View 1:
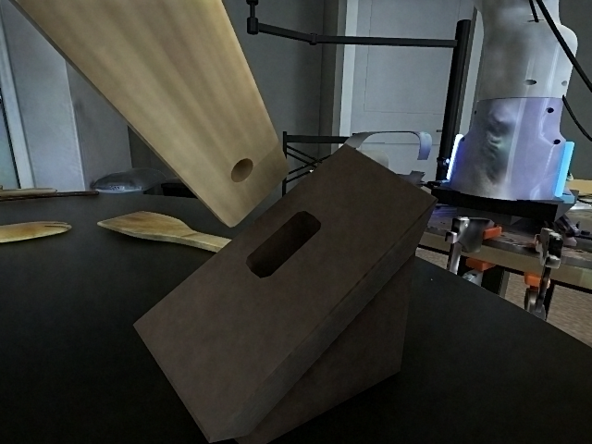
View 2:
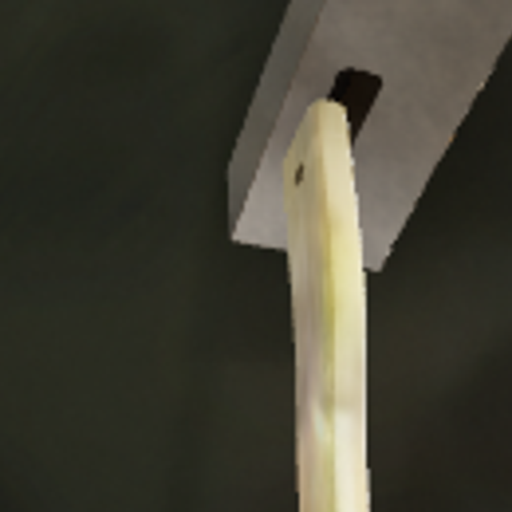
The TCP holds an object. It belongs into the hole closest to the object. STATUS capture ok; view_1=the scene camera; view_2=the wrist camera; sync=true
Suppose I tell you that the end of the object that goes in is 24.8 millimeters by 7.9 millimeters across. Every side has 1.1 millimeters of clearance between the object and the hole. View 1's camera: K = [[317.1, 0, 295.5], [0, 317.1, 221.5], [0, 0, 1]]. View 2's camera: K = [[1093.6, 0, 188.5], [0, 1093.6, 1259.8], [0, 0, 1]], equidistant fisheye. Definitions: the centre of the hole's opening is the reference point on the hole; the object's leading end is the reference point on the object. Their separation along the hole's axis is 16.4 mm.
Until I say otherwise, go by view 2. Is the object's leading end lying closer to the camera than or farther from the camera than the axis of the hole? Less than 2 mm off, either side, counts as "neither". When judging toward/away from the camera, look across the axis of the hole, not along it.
closer
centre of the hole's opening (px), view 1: (284, 242)
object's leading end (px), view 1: (257, 195)
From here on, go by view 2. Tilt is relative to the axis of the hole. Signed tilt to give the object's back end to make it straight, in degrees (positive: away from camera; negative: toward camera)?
-9°
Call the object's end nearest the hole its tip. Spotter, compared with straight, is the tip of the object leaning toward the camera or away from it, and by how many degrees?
Toward the camera, 9°
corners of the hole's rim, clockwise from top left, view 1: (241, 261), (302, 207), (325, 224), (262, 283)
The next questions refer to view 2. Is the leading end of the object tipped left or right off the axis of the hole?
right
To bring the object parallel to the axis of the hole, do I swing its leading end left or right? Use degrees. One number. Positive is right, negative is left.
-3
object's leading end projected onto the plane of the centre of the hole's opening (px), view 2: (308, 100)
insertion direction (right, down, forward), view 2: [0.00, -1.00, 0.00]
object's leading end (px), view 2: (313, 131)
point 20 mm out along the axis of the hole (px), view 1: (272, 207)
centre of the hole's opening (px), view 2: (344, 112)
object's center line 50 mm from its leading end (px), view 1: (143, 35)
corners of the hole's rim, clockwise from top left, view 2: (341, 64), (386, 76), (347, 158), (305, 148)
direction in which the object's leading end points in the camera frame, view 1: [0.22, 0.39, 0.89]
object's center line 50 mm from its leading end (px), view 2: (320, 279)
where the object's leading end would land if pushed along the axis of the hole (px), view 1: (268, 224)
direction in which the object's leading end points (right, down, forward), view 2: [0.02, -0.99, -0.16]
